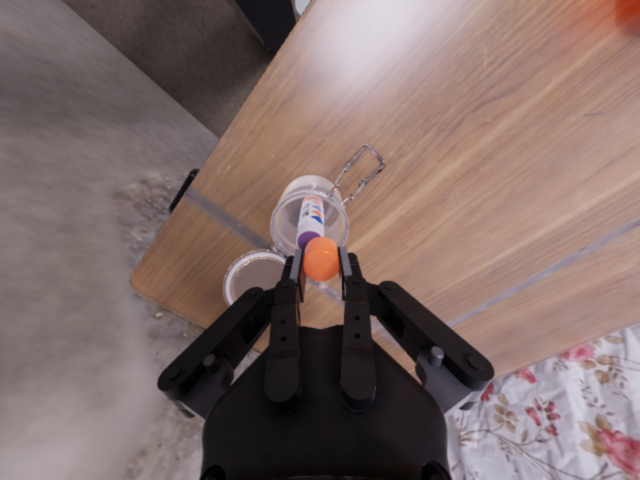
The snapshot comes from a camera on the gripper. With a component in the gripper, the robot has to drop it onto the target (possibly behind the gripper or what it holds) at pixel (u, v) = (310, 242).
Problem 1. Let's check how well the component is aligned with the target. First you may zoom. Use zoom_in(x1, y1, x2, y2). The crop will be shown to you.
zoom_in(250, 190, 350, 290)
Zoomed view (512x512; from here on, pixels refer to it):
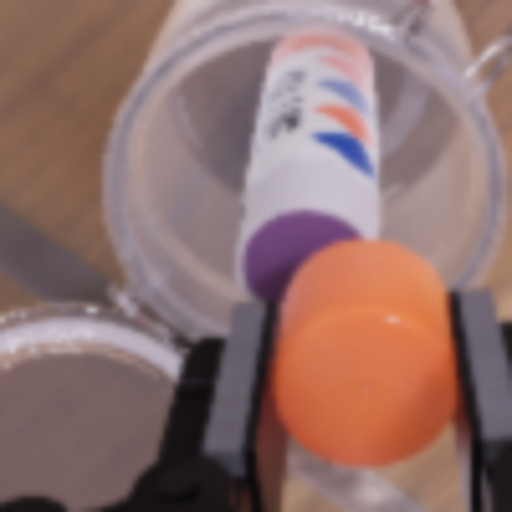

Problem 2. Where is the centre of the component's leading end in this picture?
(366, 314)

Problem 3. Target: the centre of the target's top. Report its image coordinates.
(307, 269)

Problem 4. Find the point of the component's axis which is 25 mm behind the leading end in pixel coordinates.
(365, 394)

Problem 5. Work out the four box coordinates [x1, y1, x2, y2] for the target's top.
[235, 206, 378, 328]

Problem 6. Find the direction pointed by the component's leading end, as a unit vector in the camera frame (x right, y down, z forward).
[0.01, -0.41, 0.91]

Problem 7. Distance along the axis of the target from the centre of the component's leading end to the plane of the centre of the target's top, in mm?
14 mm

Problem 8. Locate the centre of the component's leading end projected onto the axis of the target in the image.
(304, 312)

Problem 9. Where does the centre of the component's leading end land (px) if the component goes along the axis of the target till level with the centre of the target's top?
(365, 271)

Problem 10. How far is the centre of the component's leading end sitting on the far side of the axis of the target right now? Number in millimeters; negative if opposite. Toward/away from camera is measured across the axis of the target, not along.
0

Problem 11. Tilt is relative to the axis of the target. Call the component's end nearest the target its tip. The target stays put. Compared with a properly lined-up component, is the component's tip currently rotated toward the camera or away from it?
The tip is rotated 6° away from the camera.

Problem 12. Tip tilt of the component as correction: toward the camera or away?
As correction, the tip should be tilted 6° toward the camera.

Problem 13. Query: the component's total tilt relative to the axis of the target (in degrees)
6 deg
